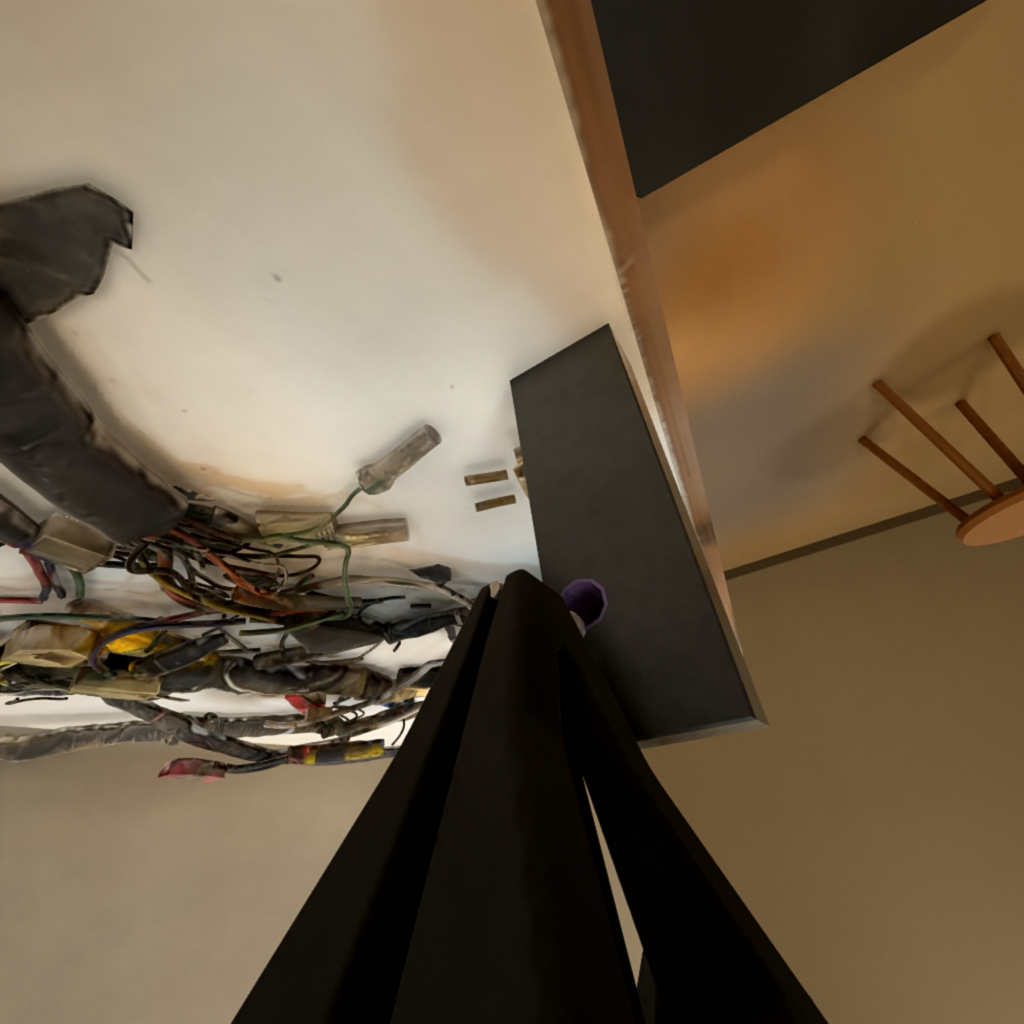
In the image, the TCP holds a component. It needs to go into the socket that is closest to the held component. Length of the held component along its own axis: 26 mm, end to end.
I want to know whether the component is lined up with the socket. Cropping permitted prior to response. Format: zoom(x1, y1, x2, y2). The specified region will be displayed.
zoom(460, 540, 640, 720)
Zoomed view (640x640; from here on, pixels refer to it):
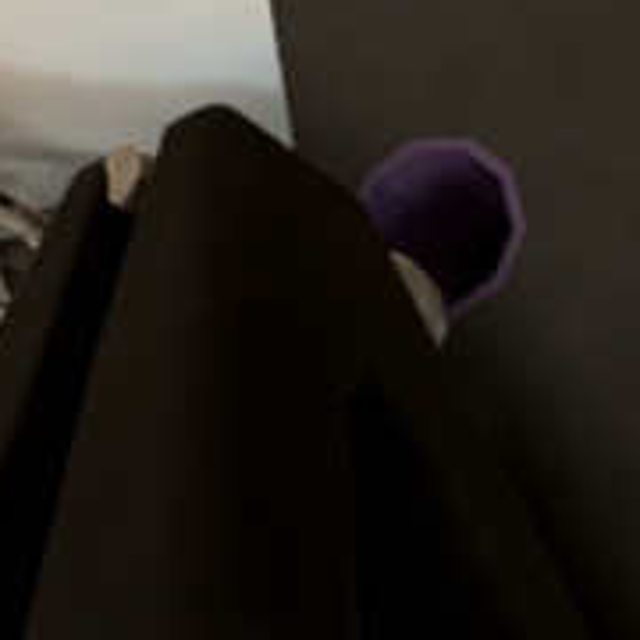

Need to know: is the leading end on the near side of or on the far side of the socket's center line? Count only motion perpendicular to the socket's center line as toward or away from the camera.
near side

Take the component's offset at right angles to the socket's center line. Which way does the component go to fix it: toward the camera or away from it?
Away from the camera, 4 mm.

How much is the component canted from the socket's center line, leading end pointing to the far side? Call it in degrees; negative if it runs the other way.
-12

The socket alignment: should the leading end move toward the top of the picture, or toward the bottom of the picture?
up

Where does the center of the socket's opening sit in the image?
(432, 226)

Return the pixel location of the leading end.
(421, 326)

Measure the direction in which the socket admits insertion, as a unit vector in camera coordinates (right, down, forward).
[0.53, 0.41, 0.74]

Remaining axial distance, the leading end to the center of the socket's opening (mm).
3 mm

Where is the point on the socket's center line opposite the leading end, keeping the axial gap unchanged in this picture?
(414, 215)

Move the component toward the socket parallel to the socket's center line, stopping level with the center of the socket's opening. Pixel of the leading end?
(439, 335)

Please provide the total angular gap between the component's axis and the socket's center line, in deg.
12 deg
